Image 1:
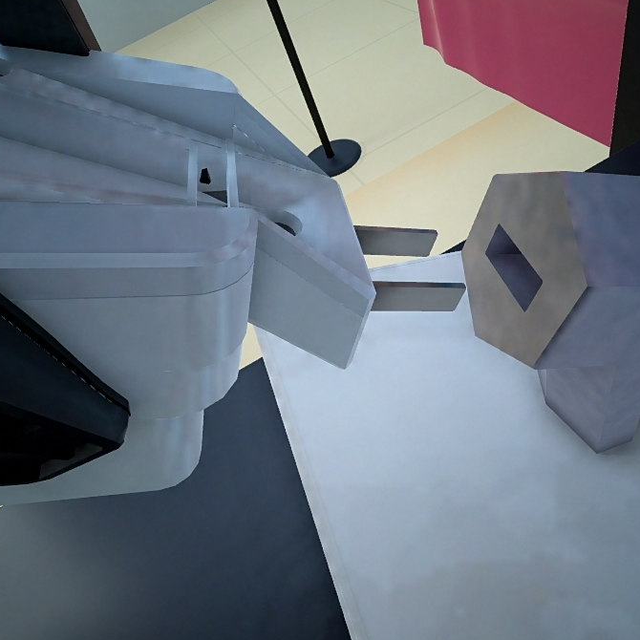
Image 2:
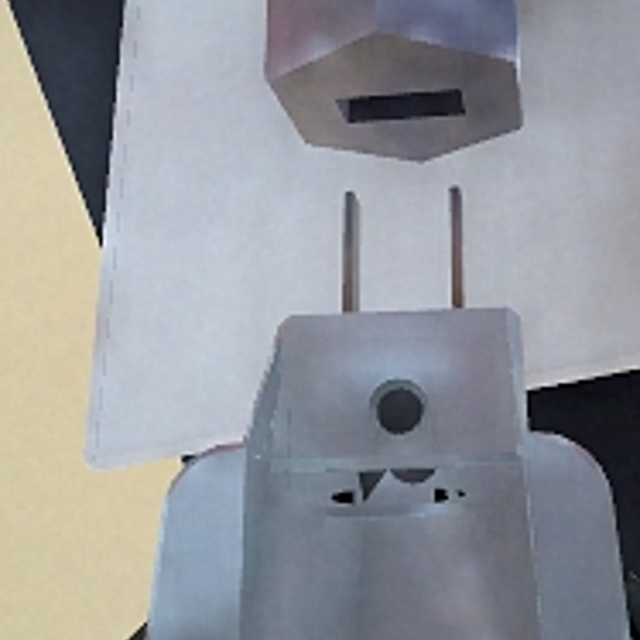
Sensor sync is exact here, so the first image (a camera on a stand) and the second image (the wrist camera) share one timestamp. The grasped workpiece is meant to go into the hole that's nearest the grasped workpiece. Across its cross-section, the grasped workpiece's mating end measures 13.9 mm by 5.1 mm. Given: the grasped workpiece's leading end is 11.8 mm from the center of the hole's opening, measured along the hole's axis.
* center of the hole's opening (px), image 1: (511, 266)
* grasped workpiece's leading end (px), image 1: (445, 268)
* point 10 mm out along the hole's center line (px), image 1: (456, 265)
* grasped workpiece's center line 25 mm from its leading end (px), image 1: (288, 264)
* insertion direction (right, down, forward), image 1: [0.96, -0.02, 0.27]
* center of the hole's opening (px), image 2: (401, 106)
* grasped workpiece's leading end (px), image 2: (404, 196)
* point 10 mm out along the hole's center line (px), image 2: (402, 181)
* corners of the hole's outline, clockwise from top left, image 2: (334, 98), (460, 89), (465, 114), (347, 123)
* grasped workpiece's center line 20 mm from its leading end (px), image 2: (405, 356)
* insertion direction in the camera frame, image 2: [-0.03, -0.96, 0.27]
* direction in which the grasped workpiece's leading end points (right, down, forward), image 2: [-0.02, -0.95, 0.30]
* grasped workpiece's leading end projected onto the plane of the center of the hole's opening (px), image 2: (403, 109)
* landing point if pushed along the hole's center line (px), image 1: (510, 269)
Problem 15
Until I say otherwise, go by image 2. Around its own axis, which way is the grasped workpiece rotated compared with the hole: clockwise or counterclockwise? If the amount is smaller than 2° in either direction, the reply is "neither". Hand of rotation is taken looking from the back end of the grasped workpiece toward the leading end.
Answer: clockwise
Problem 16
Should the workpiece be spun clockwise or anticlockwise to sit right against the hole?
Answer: anticlockwise
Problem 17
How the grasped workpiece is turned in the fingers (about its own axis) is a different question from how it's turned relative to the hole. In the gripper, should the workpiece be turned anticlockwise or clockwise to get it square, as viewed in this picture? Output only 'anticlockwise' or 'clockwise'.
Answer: clockwise
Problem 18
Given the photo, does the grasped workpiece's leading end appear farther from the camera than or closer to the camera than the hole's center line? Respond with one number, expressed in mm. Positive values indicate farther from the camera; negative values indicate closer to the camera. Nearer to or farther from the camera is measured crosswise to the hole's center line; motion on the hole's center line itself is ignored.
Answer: 0.5
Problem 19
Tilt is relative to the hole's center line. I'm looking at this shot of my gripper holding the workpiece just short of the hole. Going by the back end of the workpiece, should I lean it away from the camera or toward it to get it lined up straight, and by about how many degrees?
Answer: Away from the camera, 2°
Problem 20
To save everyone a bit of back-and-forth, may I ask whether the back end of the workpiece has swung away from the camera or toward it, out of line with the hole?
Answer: Toward
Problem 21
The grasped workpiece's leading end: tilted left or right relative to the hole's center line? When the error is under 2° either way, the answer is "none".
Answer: none
